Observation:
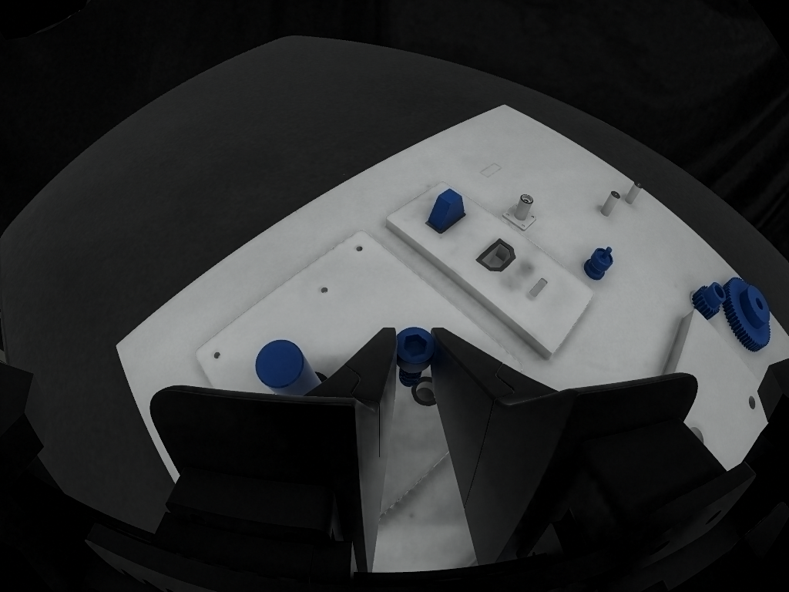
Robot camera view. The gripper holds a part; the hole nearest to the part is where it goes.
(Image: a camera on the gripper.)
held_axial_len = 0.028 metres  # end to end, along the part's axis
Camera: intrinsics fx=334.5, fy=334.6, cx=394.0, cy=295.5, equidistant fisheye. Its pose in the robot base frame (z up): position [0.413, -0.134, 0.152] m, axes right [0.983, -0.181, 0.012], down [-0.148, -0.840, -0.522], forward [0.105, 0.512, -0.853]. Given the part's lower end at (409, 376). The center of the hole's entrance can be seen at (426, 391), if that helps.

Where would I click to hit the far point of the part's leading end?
(412, 367)
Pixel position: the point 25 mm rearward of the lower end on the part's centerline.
(414, 349)
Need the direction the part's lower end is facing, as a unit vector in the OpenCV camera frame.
[-0.02, 0.56, 0.83]
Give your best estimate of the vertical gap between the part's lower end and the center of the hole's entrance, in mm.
13.6 mm
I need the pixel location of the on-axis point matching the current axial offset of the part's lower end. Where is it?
(430, 381)
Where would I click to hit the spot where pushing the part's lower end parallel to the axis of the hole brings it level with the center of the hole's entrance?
(407, 386)
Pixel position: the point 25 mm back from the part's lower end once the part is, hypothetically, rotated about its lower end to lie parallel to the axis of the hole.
(413, 352)
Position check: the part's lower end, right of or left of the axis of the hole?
Left
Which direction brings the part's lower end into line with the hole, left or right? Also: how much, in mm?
Right, 8.1 mm
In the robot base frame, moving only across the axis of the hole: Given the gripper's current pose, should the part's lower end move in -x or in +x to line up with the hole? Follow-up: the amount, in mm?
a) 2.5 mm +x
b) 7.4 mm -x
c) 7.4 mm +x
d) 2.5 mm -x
c
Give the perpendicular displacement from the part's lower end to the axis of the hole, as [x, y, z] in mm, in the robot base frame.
[7.4, -3.5, 0.0]
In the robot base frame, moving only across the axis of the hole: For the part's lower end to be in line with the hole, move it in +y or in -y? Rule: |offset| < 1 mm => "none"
-y
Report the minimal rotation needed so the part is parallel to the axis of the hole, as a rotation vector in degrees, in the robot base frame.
[3, -1, 0]
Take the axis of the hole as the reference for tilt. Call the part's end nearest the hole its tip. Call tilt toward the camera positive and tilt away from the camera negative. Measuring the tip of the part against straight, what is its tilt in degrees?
+3°
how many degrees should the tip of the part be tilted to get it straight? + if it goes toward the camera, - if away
-3°
